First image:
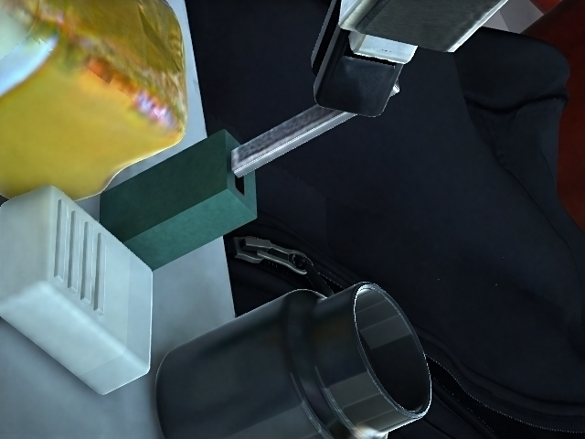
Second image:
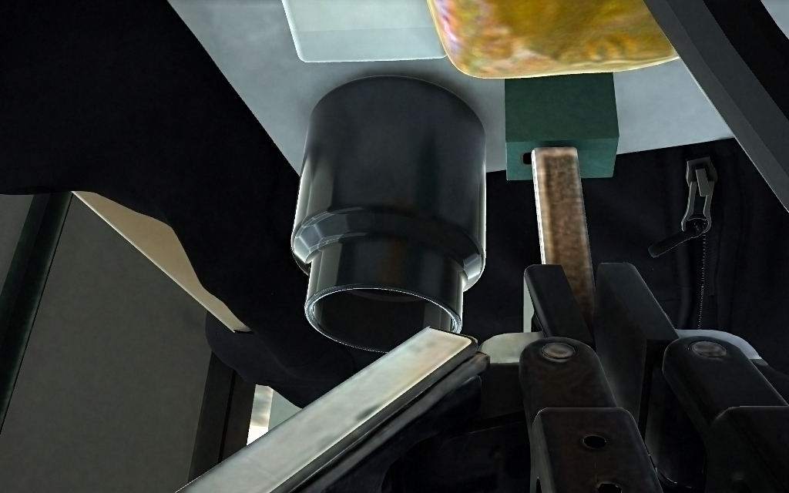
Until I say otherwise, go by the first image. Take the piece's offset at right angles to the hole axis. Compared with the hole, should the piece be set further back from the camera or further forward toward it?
Further back

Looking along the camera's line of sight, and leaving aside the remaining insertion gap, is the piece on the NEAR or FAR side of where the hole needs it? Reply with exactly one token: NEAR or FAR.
NEAR

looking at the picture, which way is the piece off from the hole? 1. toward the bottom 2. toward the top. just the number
2

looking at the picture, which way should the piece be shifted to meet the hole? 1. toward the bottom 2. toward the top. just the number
1

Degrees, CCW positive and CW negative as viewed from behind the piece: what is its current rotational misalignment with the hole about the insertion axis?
-4°

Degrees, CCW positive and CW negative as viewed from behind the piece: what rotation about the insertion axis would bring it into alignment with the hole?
4°

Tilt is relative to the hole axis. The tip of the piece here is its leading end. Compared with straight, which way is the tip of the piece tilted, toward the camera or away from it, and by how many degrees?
Toward the camera, 3°

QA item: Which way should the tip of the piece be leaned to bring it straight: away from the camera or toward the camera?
The tip should be leaned 3° away from the camera.
